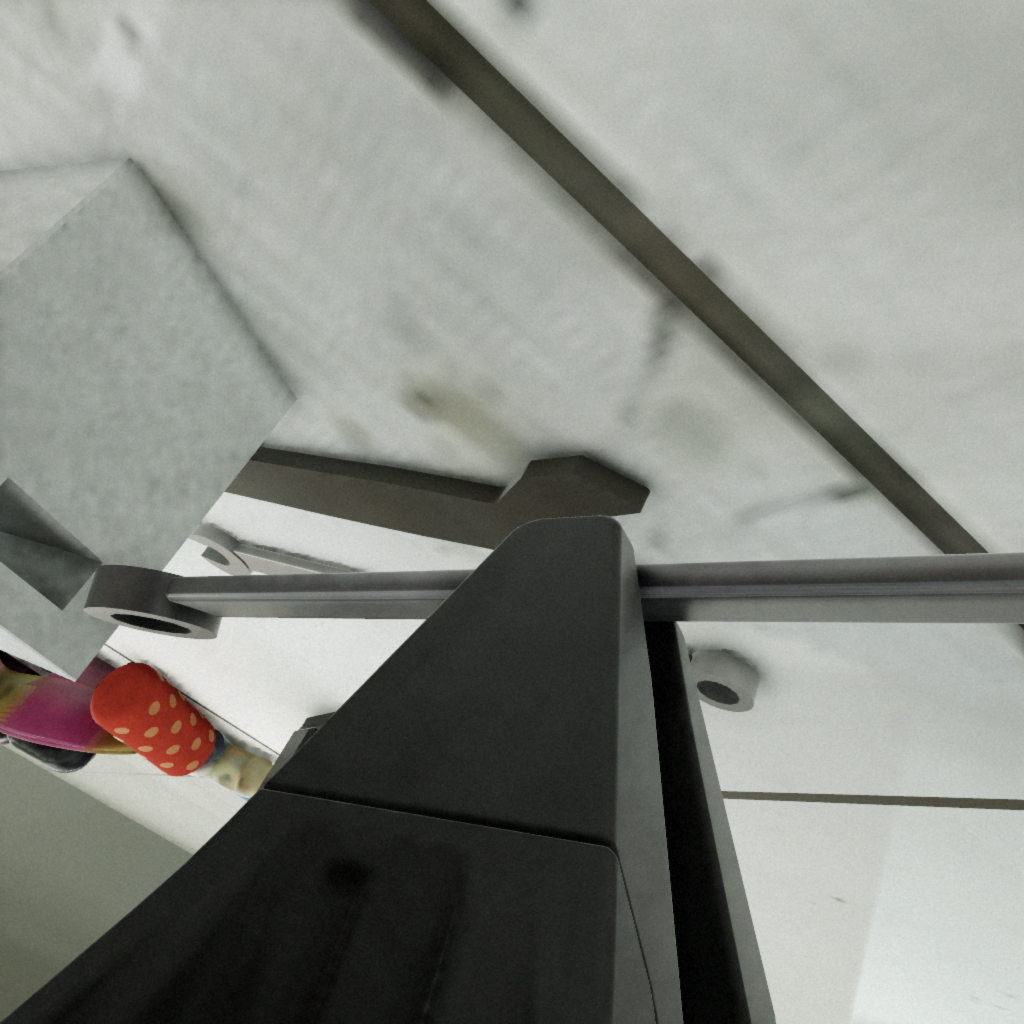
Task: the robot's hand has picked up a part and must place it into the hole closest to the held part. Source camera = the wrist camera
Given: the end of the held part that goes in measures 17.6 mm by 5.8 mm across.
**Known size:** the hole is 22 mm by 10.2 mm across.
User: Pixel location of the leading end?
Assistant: (119, 603)
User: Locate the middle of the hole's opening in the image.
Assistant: (36, 546)
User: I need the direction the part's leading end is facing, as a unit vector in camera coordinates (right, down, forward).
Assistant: [-0.85, 0.06, 0.53]
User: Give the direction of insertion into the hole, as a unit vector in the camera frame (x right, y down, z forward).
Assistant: [-0.84, -0.15, 0.51]
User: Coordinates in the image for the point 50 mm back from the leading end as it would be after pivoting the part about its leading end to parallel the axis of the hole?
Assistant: (383, 692)
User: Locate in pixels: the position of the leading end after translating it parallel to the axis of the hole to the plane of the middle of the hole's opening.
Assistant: (31, 574)
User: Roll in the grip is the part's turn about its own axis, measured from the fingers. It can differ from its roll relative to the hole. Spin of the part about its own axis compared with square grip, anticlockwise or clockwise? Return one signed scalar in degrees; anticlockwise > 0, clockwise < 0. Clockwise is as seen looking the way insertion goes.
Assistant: 19
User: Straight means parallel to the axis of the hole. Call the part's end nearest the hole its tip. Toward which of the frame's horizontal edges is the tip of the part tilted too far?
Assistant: Toward the bottom edge
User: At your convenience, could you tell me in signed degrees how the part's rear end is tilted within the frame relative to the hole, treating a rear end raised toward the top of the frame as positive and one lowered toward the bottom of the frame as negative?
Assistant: +11°
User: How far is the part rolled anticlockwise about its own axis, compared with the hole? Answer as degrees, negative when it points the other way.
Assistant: 19
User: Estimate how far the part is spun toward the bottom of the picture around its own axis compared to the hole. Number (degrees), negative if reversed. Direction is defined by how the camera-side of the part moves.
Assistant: 19
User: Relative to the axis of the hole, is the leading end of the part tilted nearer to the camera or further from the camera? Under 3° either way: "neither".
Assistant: further
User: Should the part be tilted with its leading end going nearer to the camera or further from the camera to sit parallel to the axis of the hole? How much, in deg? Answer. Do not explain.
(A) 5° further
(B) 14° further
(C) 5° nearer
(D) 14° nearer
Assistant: C
